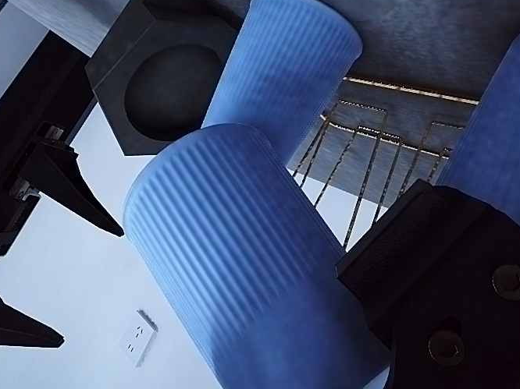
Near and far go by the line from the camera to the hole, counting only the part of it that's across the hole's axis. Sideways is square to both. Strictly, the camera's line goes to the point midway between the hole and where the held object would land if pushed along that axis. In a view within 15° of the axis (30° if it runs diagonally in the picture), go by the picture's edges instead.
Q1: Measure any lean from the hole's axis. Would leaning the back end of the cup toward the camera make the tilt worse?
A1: No
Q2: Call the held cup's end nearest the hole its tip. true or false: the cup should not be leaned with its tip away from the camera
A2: false
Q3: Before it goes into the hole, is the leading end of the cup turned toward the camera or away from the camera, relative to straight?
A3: toward
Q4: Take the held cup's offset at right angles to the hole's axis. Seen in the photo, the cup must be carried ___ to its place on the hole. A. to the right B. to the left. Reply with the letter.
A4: A
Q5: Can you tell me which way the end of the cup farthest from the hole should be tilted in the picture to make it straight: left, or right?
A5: Left
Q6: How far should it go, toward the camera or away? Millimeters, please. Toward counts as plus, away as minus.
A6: -21 mm
